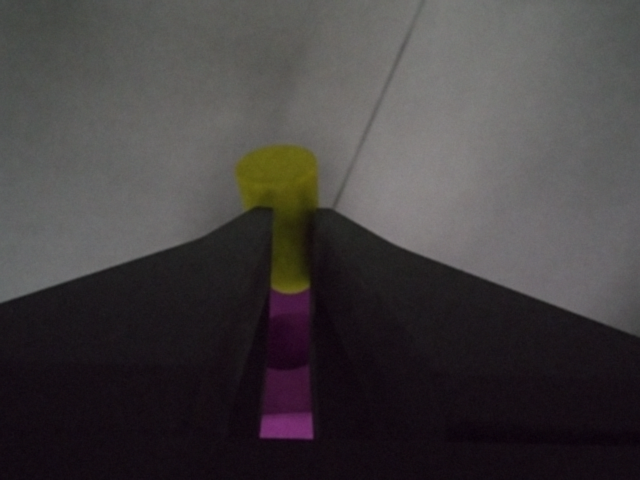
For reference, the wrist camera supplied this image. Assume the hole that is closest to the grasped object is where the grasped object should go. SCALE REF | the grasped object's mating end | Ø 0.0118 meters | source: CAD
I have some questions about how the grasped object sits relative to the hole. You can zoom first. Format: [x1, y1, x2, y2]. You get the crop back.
[150, 100, 530, 480]
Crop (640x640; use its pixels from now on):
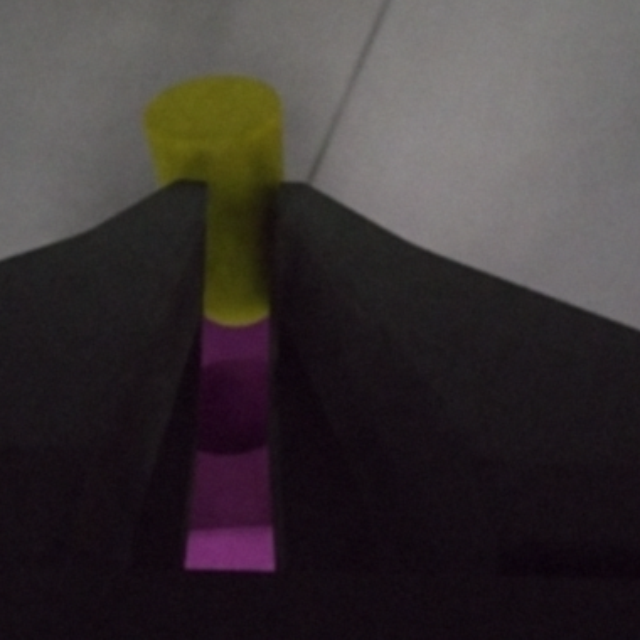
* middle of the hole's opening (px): [233, 404]
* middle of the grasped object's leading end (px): [241, 314]
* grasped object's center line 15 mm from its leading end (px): [224, 193]
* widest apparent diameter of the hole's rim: 137 px
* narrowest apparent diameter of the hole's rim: 95 px
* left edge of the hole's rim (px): [165, 416]
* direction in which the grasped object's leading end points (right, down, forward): [0.09, 0.82, 0.57]
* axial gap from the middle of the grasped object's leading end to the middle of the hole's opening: 20 mm
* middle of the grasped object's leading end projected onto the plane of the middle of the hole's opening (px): [262, 448]

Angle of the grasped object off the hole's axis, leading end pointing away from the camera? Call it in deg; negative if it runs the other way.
-1

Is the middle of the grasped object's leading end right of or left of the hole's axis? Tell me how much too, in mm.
2 mm right

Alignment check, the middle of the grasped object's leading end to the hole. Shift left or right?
left

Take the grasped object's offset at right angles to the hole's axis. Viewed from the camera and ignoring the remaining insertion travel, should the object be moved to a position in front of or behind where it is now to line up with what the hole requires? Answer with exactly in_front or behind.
behind

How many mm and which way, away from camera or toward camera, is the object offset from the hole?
8 mm toward the camera.
